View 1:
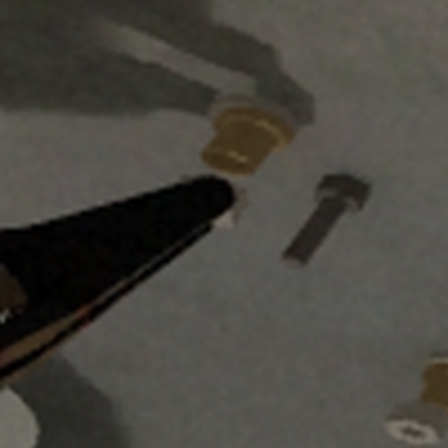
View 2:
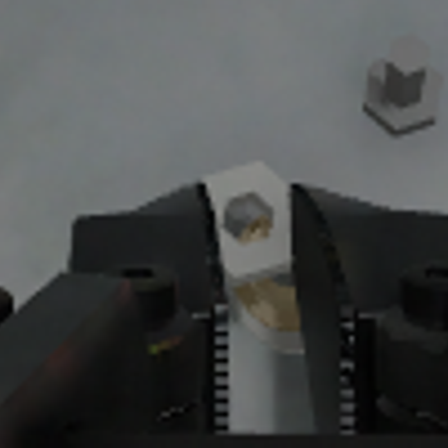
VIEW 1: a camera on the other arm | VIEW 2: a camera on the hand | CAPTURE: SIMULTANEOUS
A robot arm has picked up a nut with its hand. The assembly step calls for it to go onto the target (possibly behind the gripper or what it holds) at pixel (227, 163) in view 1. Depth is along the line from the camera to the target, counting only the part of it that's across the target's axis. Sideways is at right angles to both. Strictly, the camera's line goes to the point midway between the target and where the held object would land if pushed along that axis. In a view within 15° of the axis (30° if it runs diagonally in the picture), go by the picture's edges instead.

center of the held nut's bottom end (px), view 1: (216, 189)
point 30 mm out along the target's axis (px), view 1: (120, 297)
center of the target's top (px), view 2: (290, 255)
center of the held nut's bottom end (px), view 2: (246, 229)
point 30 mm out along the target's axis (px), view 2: (288, 197)
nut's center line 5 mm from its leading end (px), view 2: (248, 218)
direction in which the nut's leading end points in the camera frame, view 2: [0.03, 0.42, 0.91]
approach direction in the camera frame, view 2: [0.10, 0.39, 0.92]
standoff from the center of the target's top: 7.7 mm
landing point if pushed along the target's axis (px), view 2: (247, 243)
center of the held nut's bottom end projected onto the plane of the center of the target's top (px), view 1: (242, 156)
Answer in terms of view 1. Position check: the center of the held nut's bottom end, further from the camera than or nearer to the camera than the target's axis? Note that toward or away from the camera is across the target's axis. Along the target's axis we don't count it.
nearer
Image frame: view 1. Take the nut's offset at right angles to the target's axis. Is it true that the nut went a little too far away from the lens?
No
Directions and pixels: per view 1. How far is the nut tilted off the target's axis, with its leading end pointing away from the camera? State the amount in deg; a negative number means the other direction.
-4.0
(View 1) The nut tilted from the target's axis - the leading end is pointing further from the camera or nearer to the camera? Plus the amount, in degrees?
4.0° nearer
